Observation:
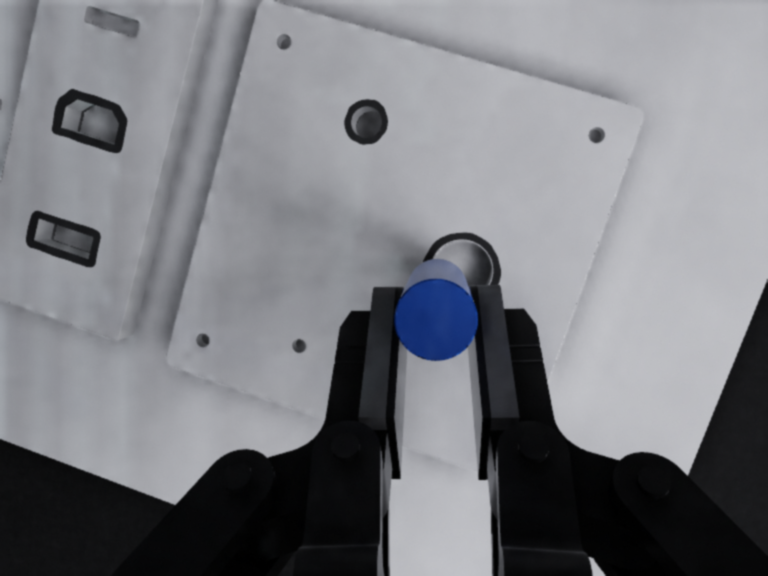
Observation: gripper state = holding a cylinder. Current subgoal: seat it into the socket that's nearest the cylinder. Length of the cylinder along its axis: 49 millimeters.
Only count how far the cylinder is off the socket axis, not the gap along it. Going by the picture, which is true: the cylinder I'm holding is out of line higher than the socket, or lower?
lower
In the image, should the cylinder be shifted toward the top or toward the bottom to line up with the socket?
Toward the top
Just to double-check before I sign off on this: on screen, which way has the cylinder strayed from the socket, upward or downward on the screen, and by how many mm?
Downward, 4.2 mm
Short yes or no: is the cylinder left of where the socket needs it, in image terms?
Yes
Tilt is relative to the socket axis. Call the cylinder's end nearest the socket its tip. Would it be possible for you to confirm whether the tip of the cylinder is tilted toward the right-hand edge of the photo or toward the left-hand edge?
It is tilted toward the left-hand edge.
